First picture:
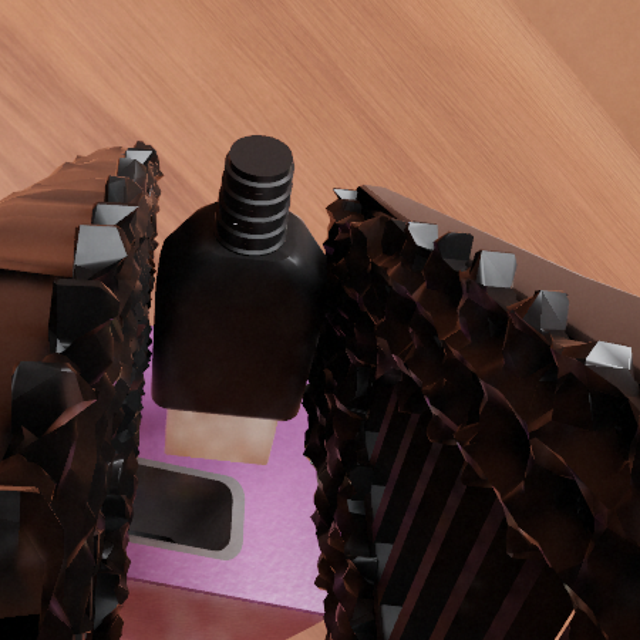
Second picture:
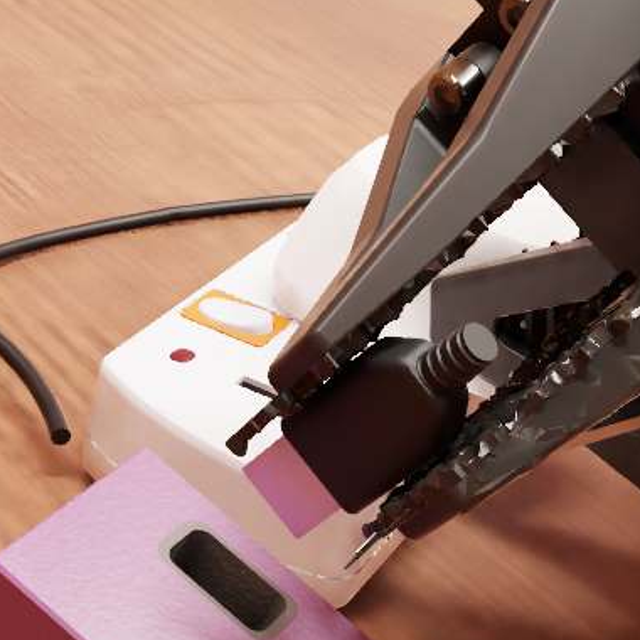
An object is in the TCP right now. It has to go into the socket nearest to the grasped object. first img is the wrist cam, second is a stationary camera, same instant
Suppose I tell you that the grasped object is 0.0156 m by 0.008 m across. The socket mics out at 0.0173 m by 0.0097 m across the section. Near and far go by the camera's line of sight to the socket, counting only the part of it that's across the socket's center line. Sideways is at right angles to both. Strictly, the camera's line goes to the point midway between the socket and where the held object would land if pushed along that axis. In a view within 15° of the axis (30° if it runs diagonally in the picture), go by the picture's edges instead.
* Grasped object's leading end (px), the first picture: (216, 443)
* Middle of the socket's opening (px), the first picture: (170, 505)
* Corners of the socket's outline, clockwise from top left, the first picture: (111, 458), (233, 483), (229, 554), (101, 529)
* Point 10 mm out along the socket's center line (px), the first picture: (192, 479)
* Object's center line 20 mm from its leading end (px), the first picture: (233, 336)
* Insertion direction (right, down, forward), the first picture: [-0.27, 0.53, 0.80]
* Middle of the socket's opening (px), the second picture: (228, 579)
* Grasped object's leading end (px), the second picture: (278, 496)
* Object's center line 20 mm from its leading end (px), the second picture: (365, 429)
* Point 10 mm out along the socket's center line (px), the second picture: (259, 533)
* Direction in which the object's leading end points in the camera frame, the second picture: [-0.54, 0.46, 0.71]
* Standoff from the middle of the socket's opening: 18.2 mm
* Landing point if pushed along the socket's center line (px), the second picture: (220, 582)
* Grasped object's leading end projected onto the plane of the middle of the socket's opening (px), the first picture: (173, 495)
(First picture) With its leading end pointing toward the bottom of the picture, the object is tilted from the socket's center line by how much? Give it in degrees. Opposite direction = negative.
+8
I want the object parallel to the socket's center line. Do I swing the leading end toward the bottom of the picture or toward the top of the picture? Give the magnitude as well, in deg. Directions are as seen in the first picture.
8° up
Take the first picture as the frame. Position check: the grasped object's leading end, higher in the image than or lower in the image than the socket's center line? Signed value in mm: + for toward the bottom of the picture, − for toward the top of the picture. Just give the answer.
-1.5
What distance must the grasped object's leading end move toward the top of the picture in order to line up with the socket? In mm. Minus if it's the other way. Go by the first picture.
-1.5
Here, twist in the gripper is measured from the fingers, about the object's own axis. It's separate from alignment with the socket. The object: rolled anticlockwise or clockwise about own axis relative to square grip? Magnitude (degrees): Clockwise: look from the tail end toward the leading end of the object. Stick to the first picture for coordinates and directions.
2° clockwise
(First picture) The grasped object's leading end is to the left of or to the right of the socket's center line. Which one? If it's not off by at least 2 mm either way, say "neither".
neither
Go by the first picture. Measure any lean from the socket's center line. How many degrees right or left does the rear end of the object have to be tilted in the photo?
13° right.
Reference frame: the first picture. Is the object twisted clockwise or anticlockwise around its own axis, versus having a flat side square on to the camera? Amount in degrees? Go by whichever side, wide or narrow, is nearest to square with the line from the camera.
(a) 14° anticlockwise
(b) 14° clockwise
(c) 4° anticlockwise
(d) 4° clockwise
c
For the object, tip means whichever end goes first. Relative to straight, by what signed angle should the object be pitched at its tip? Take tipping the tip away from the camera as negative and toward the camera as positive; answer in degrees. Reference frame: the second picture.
+9°
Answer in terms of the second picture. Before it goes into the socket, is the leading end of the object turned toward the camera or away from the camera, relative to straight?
away
